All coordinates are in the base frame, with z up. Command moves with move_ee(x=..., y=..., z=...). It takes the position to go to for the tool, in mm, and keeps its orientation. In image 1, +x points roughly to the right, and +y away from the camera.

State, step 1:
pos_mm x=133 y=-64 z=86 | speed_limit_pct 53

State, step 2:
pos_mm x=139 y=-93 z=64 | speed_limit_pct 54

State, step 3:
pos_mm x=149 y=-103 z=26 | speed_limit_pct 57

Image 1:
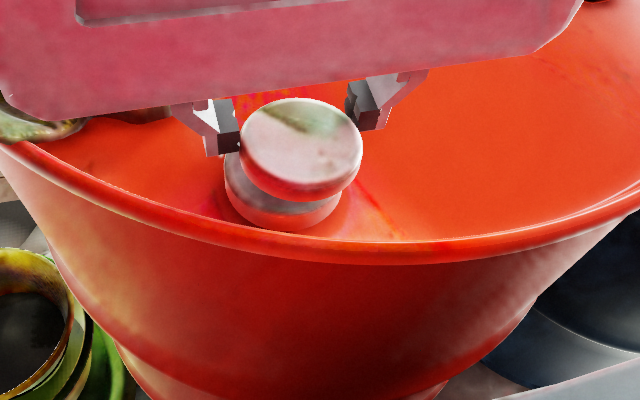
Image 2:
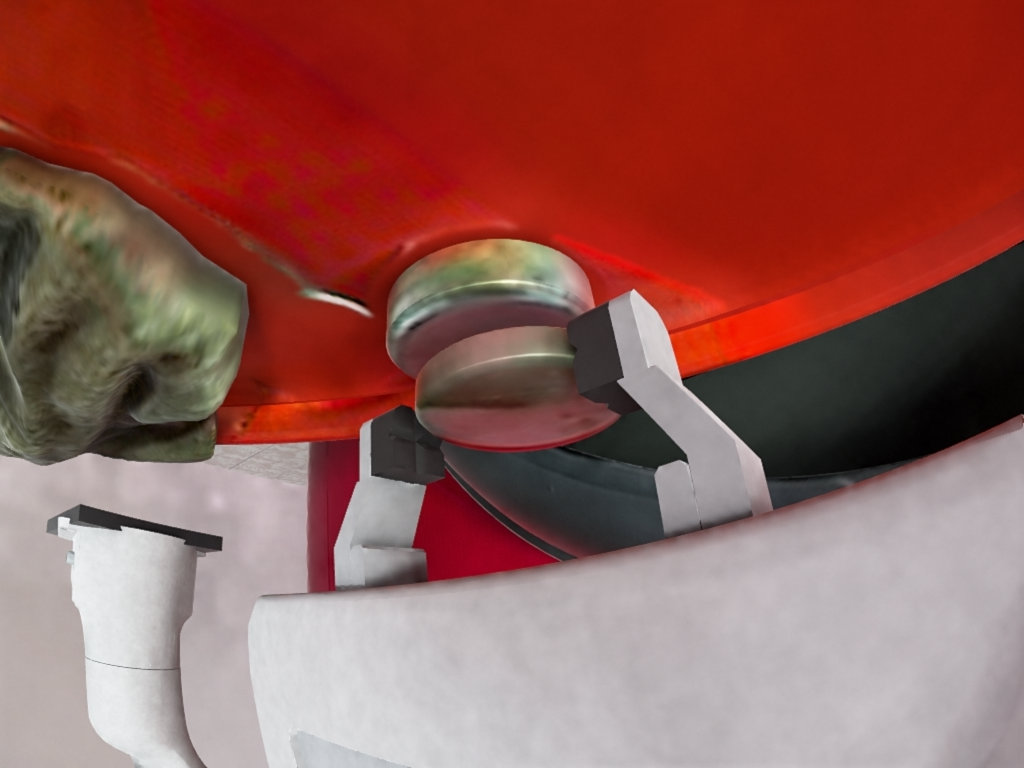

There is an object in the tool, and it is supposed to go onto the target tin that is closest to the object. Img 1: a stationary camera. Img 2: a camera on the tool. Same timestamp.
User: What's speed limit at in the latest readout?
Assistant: 57%
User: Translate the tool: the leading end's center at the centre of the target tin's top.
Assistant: move_ee(x=143, y=-101, z=14)
